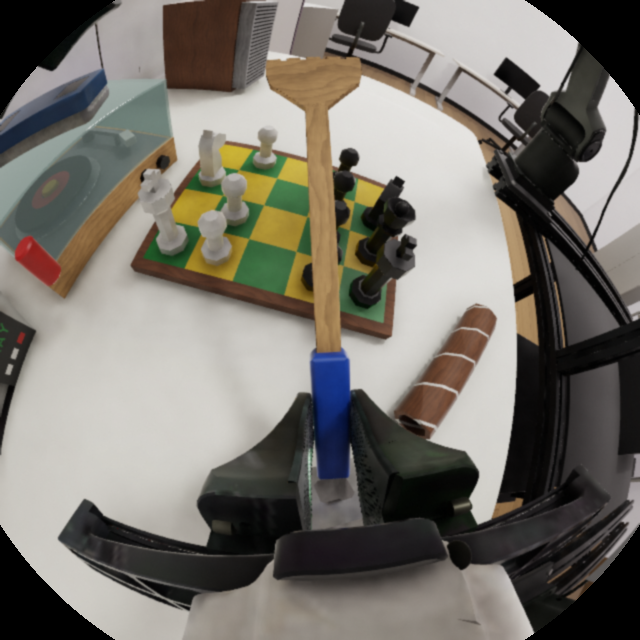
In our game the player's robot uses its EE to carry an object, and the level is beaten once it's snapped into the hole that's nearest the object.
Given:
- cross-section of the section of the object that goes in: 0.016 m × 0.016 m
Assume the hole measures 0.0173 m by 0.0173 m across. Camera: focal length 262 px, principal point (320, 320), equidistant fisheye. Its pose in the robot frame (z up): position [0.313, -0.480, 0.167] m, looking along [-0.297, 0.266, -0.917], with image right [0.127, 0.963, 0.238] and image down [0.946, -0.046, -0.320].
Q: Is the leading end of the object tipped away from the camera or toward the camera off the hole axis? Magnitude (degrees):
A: toward, 1.1°
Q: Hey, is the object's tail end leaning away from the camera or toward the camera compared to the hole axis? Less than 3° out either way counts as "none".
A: none
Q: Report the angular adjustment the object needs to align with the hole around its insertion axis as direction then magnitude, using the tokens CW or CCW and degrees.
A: CCW 15.6
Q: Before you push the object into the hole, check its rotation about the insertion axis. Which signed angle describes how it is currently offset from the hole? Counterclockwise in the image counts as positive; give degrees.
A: -15.6°
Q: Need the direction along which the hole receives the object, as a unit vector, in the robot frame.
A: [0.88, 0.04, -0.47]
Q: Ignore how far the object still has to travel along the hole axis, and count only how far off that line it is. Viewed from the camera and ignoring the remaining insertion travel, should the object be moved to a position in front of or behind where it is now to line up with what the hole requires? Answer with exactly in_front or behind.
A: in_front
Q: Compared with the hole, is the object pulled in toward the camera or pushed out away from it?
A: Pushed out
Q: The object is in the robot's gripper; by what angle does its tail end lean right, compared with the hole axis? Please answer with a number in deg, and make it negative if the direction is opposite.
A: -0.8
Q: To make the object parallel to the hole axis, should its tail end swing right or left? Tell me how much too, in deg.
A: right, 0.8°
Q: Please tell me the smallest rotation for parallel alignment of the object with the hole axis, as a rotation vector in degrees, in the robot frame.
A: [0, 1, 0]
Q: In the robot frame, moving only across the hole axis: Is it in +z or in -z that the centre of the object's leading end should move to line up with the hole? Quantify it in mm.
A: +z, 6.8 mm
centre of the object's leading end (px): (333, 471)
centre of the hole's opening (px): (333, 489)
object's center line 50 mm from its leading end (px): (330, 384)
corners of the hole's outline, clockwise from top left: (312, 482), (344, 474), (357, 496), (322, 505)
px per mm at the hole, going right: 2.0
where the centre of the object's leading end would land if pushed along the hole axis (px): (333, 478)
